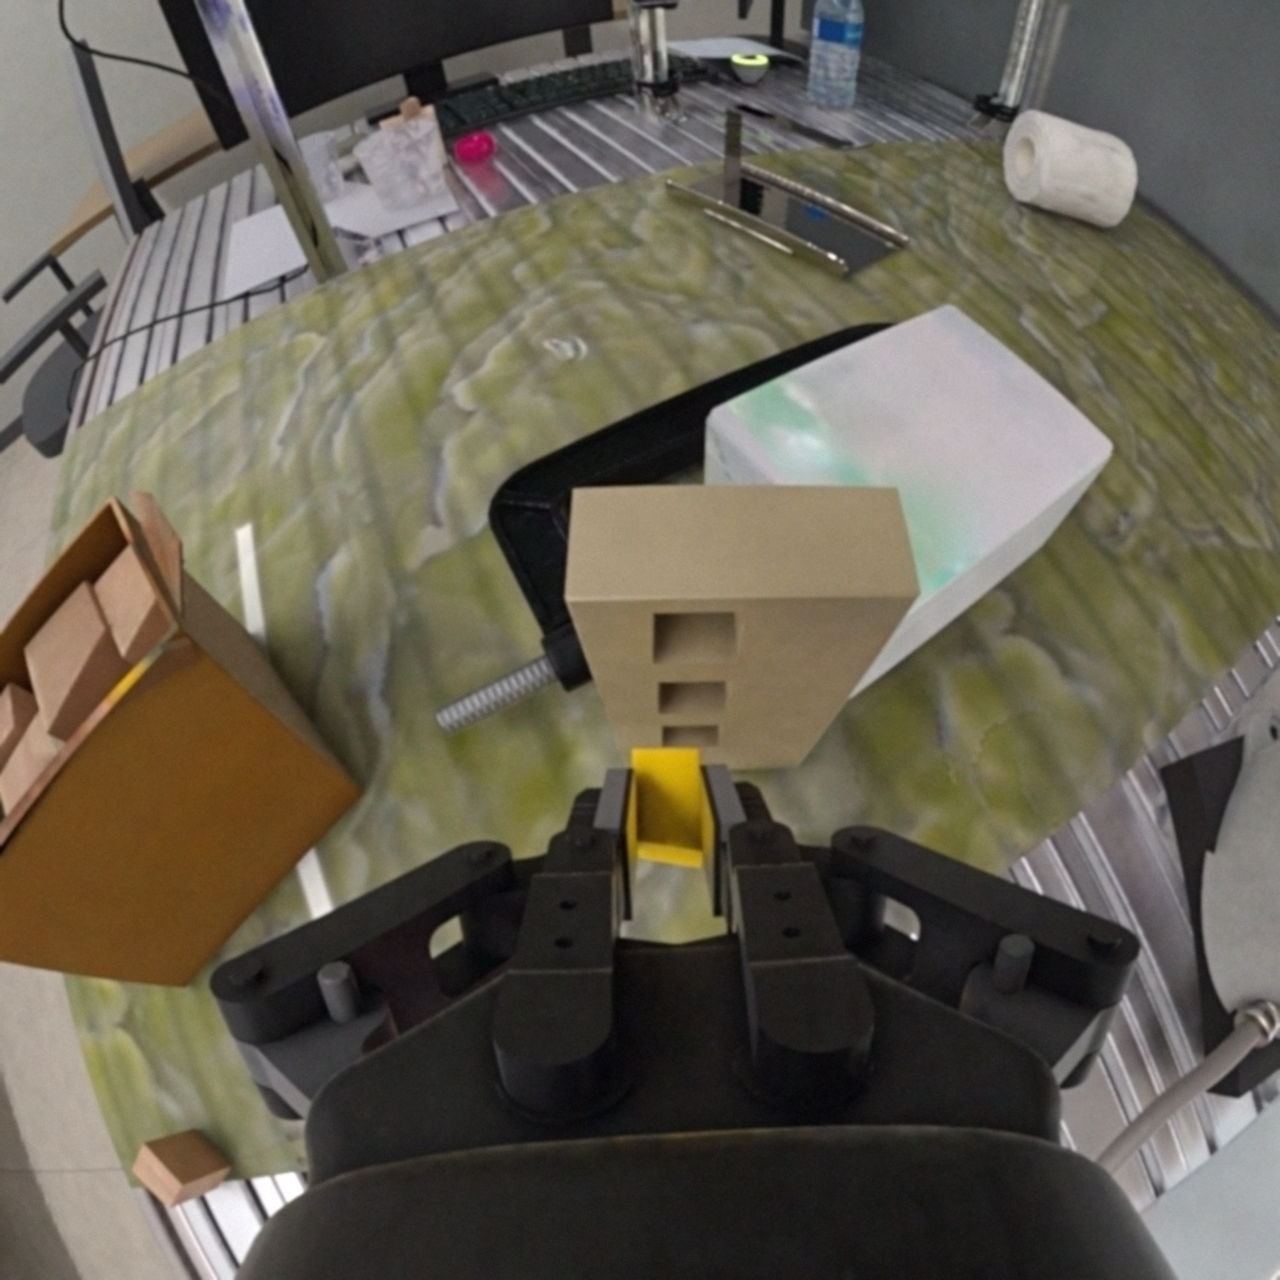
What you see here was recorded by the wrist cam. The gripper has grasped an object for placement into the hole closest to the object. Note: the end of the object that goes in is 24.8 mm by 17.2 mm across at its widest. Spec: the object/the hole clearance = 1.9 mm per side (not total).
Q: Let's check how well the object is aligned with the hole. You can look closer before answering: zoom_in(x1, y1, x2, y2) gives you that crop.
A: zoom_in(490, 600, 830, 940)
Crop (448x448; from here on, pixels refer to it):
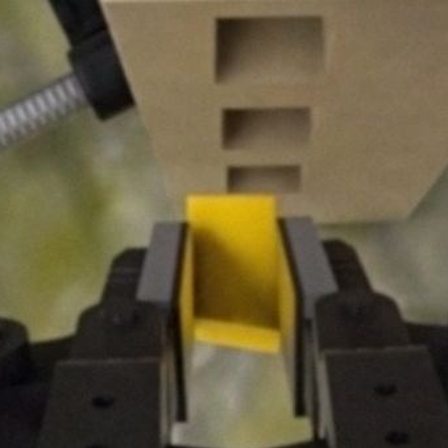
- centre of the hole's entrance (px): (267, 130)
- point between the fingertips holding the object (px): (234, 281)
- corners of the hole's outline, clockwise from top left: (217, 108), (320, 106), (311, 149), (222, 150)
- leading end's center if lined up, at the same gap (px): (269, 220)
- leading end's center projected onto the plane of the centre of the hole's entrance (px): (232, 122)
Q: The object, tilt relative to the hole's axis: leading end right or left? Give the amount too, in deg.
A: 0°
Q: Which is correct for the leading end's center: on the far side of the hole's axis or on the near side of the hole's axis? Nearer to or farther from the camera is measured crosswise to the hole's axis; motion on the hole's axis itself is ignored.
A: near side
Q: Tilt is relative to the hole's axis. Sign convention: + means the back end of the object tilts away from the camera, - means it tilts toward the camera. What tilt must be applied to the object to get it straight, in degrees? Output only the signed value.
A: +5
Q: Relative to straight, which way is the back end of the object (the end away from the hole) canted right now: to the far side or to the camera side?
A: Camera side
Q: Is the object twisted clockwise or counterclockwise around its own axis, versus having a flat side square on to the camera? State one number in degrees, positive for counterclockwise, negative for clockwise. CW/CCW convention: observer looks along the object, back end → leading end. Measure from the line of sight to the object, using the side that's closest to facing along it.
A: +1
